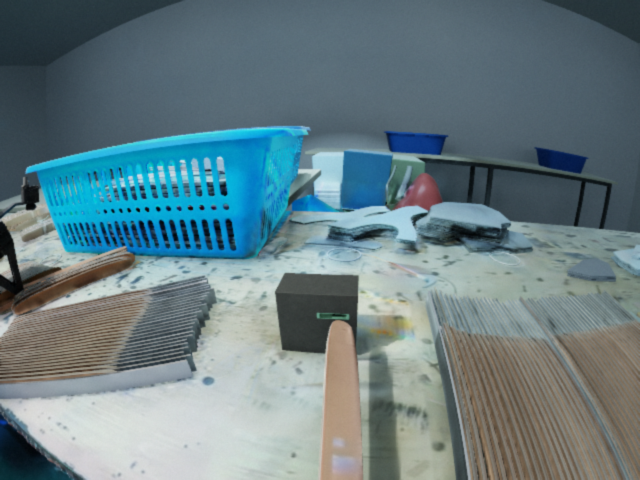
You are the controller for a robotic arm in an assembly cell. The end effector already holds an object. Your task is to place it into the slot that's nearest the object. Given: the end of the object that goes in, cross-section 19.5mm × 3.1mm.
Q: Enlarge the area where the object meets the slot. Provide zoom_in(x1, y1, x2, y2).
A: zoom_in(270, 300, 390, 420)
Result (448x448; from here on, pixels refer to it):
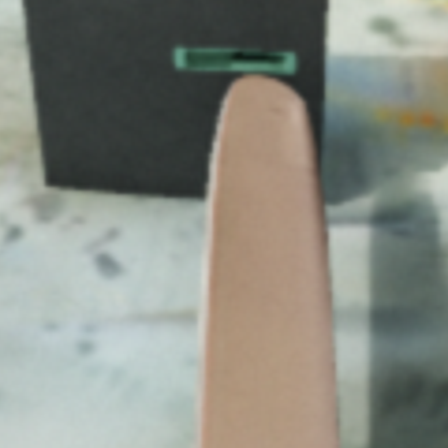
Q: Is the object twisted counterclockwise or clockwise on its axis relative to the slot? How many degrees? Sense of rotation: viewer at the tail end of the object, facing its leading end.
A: clockwise, 21°
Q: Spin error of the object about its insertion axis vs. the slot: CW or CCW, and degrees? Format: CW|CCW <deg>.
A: CW 21
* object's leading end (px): (266, 83)
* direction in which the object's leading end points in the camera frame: [0.05, -0.42, 0.91]
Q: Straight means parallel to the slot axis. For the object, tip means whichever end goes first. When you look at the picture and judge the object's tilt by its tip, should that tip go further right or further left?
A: The tip should go further right.
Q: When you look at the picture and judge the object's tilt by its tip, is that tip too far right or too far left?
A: The tip is too far left.
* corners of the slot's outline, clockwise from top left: (184, 49), (285, 54), (285, 71), (184, 66)
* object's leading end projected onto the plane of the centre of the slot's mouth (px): (269, 60)
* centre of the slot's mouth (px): (234, 60)
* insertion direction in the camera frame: [0.13, -0.35, 0.93]
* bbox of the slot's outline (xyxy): [184, 49, 285, 71]
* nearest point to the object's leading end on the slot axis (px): (230, 84)
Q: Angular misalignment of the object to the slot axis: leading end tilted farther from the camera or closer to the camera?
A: closer
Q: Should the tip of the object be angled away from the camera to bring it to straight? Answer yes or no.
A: yes
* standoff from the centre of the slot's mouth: 8 mm
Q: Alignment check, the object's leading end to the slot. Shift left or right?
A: left
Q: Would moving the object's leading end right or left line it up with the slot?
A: left
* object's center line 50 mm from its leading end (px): (268, 280)
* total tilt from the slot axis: 7°
